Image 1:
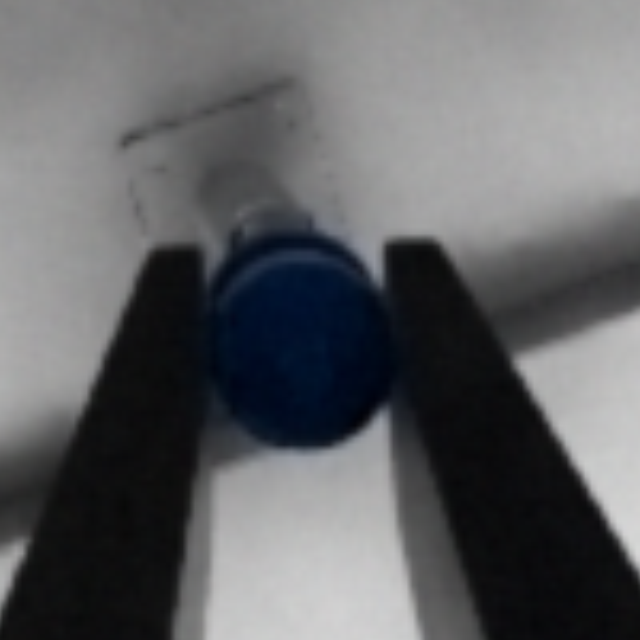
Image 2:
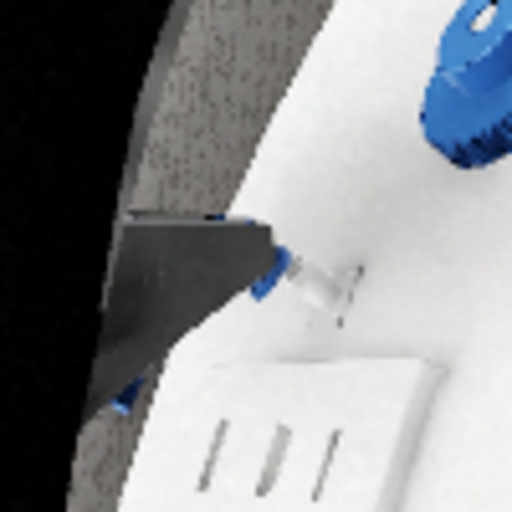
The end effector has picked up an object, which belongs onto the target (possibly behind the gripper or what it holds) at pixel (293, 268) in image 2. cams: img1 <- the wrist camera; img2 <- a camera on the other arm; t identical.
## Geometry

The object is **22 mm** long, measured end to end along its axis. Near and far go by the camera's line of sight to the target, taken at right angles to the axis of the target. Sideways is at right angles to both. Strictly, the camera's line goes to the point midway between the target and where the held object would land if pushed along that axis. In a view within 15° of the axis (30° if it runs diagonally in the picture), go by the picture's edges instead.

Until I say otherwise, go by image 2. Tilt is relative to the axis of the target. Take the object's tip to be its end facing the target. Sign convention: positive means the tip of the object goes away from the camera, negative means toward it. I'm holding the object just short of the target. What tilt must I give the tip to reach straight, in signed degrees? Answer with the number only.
9.3
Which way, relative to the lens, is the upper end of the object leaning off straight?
Away from the lens
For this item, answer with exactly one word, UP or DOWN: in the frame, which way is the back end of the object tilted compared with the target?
UP
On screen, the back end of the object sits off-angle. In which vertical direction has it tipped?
Up
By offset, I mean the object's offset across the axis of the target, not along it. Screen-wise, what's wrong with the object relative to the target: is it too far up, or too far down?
It's too far down on the screen.
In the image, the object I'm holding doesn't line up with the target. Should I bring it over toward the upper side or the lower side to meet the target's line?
upper
